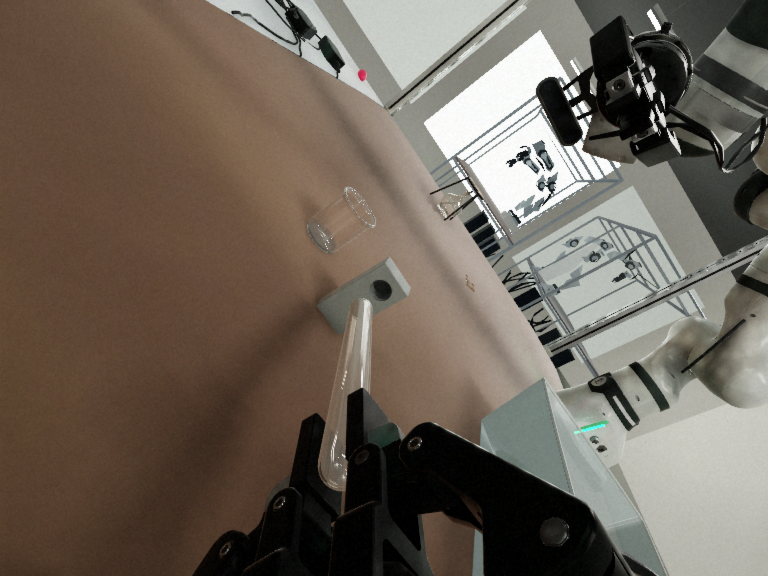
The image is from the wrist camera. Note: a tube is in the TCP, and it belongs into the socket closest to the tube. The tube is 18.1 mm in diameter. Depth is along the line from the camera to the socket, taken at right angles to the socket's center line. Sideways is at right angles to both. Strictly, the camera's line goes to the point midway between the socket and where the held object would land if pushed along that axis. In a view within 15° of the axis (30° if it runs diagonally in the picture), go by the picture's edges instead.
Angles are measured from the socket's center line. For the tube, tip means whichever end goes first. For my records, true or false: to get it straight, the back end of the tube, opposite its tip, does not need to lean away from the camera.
False
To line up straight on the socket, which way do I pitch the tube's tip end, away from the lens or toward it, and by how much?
Toward the lens, 10.0°
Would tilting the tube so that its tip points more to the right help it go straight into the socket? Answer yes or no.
yes
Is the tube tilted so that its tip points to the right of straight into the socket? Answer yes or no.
no
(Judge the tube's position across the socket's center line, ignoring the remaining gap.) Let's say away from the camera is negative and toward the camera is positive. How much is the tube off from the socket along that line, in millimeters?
-7 mm
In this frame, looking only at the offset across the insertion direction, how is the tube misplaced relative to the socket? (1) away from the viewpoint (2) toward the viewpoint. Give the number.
1
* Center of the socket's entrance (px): (380, 290)
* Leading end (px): (360, 308)
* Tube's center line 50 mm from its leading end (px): (358, 333)
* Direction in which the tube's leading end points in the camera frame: [-0.02, -0.28, 0.96]
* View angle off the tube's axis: 19.1°
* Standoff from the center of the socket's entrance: 32 mm
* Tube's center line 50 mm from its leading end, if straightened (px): (342, 339)
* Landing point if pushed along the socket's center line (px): (370, 293)
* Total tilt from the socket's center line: 12.8°
